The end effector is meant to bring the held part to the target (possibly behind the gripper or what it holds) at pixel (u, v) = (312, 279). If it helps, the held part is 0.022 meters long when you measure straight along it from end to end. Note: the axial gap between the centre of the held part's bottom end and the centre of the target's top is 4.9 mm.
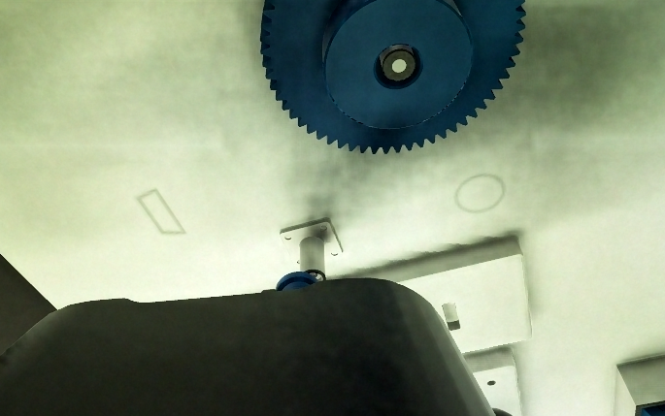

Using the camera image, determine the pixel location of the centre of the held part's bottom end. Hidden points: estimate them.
[298, 291]

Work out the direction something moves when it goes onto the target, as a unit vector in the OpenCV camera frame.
[-0.03, -0.67, 0.74]

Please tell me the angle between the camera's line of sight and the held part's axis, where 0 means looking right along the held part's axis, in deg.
29°

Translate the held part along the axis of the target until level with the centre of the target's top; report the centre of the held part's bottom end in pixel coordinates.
[298, 280]

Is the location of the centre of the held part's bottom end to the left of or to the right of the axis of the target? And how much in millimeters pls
left, 4.4 mm

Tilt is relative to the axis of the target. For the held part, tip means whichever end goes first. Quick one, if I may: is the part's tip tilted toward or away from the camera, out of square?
Away

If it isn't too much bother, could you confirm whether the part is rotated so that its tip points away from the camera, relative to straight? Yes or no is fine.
Yes
